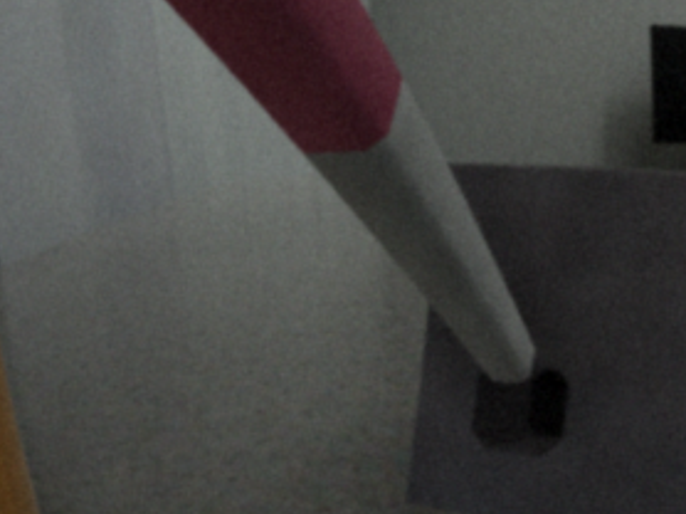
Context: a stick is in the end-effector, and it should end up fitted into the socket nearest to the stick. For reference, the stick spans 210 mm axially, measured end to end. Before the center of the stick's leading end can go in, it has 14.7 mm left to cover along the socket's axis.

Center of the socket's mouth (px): [519, 406]
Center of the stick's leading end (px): [511, 362]
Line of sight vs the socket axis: 12°
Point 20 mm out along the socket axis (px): [473, 409]
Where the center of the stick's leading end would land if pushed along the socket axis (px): [539, 368]
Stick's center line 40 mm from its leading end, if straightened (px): [318, 321]

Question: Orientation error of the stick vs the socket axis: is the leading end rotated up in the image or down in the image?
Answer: Down

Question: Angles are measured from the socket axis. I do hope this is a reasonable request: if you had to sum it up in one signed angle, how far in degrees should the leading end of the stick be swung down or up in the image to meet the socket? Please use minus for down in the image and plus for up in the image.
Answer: +16°

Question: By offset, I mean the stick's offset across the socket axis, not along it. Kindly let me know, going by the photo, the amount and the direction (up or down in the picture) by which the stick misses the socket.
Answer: Up, 4 mm

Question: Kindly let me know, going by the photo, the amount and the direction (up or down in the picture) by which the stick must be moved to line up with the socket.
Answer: Down, 4 mm

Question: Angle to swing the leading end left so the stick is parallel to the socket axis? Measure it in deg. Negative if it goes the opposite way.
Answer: -1
